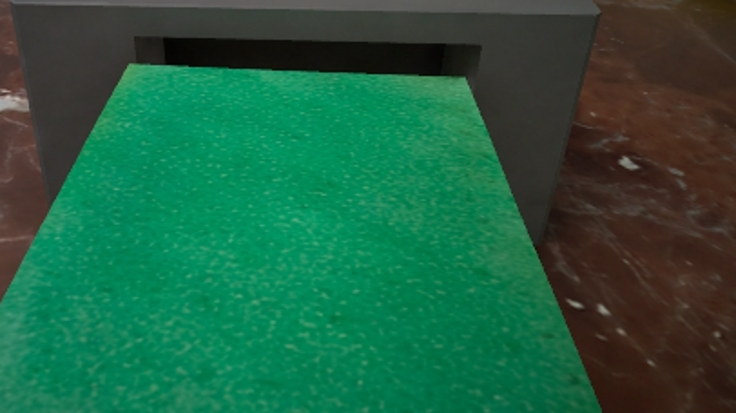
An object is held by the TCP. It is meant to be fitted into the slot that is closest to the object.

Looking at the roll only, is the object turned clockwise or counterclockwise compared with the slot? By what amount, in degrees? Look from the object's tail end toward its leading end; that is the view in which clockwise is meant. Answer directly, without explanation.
clockwise, 0.5°
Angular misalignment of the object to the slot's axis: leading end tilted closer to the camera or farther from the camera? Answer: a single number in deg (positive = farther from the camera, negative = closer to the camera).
+4.5
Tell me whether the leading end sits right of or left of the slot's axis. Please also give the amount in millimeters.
left, 2.4 mm
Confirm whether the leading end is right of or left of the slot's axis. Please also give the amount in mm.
left, 2.4 mm
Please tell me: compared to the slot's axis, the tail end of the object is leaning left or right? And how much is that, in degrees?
left, 1.0°
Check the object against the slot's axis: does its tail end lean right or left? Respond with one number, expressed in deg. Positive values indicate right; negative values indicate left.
-1.0
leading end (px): (294,116)
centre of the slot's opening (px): (305,94)
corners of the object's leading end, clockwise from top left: (129,63), (465,75), (451,166), (136,153)
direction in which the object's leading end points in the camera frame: [0.05, -0.49, 0.87]
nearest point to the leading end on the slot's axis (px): (305,116)
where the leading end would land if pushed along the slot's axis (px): (294,95)
